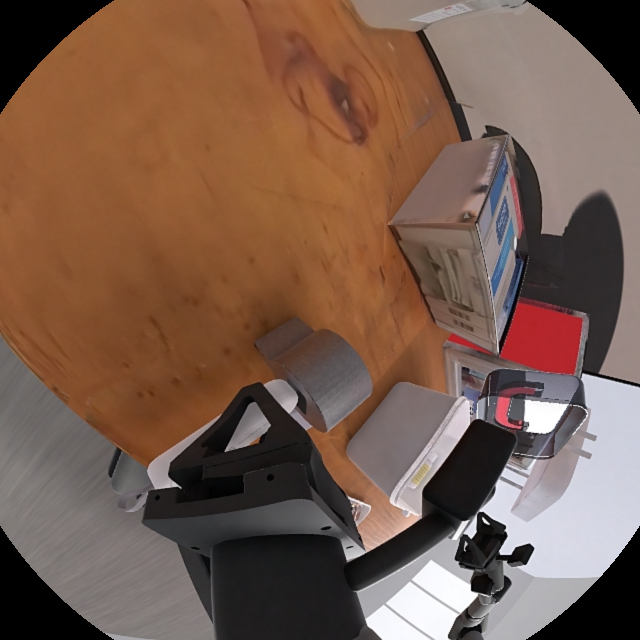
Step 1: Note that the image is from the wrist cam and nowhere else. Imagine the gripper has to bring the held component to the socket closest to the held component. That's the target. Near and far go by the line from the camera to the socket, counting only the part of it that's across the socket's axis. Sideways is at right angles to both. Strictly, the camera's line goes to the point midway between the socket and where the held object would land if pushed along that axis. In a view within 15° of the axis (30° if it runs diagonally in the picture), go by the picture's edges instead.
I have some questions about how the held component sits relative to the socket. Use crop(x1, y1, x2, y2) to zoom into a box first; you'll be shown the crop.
crop(220, 330, 340, 450)
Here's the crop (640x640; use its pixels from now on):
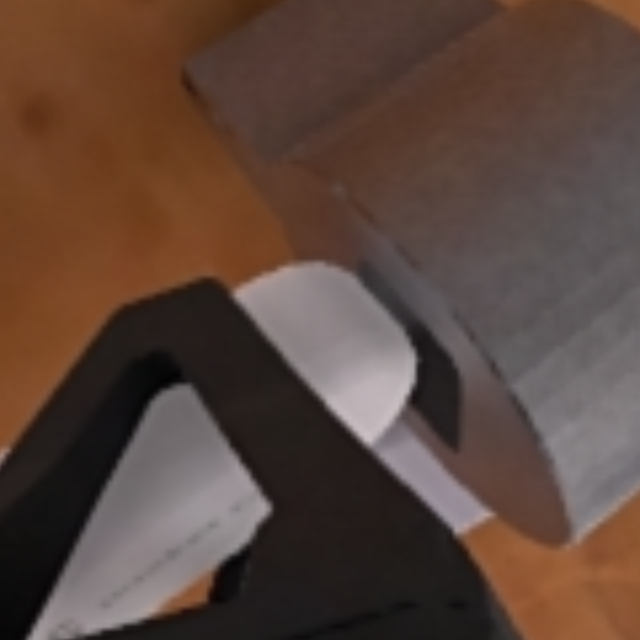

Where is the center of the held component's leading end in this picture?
(385, 317)

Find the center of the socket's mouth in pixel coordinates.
(411, 362)

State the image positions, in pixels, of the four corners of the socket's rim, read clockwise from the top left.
(356, 246), (462, 366), (460, 462), (371, 359)

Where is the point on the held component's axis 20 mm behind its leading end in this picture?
(265, 406)

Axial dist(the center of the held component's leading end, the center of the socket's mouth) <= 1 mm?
Yes

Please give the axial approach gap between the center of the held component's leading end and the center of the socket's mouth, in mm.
0.1

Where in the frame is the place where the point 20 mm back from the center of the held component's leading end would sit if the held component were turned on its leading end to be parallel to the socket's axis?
(262, 403)

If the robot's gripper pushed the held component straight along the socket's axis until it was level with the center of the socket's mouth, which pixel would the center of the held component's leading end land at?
(386, 316)

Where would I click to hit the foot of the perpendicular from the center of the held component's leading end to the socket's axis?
(410, 363)

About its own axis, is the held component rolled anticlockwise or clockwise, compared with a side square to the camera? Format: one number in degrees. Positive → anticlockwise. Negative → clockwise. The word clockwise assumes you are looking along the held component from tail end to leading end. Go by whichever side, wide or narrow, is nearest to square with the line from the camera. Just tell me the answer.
21

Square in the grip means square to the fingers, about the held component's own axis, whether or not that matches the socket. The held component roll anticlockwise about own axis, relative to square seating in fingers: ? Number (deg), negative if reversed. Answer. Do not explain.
-29

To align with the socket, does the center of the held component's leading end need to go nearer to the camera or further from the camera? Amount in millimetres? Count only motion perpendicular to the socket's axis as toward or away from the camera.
Hard to tell from this view: probably between 1.0 mm further and 15.0 mm further. A closer look or another angle would help.
